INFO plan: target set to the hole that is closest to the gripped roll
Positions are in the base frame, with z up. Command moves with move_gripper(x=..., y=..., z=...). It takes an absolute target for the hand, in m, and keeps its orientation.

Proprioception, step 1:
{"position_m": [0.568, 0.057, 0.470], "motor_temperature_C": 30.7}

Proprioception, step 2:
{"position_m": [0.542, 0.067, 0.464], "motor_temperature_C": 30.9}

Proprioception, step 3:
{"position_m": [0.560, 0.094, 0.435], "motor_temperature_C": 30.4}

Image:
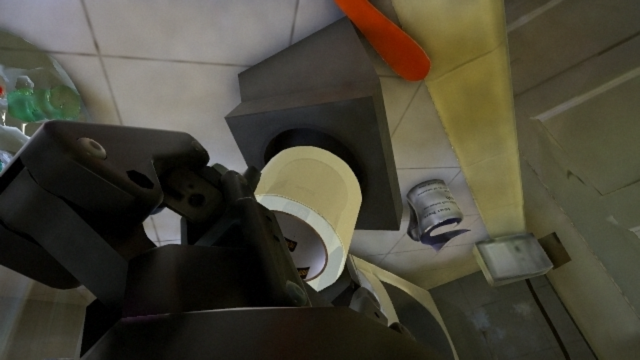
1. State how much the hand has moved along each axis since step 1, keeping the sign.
[-0.008, 0.037, -0.035]
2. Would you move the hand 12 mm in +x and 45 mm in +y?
move_gripper(x=0.572, y=0.139, z=0.435)
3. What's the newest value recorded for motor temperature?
30.4 C
